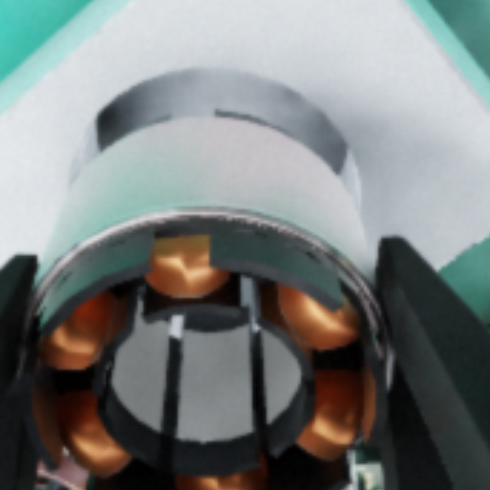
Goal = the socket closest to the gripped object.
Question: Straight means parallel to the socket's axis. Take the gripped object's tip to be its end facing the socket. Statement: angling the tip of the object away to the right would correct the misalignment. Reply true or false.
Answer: true

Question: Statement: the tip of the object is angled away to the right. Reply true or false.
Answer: false

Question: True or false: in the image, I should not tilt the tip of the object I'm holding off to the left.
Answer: True

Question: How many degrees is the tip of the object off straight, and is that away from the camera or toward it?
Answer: 5.0°, away from the camera

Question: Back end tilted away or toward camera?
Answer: toward
